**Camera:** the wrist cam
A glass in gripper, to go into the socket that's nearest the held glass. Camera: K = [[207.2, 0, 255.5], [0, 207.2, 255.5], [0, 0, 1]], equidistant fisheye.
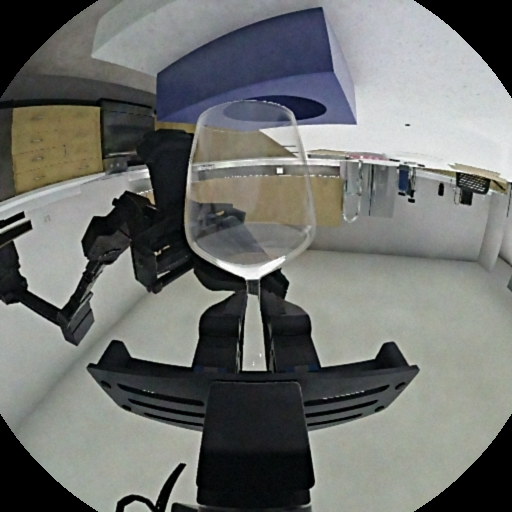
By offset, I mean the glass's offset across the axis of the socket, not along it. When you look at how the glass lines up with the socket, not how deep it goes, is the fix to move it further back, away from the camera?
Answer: Yes

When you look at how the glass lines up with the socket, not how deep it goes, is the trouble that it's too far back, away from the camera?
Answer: No

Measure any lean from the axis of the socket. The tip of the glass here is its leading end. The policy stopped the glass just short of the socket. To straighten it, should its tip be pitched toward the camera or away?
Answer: Its tip should be pitched toward the camera.

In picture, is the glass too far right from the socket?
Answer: No

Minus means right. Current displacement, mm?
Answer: 20.3 mm

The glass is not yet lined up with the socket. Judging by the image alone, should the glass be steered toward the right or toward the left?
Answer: Toward the right
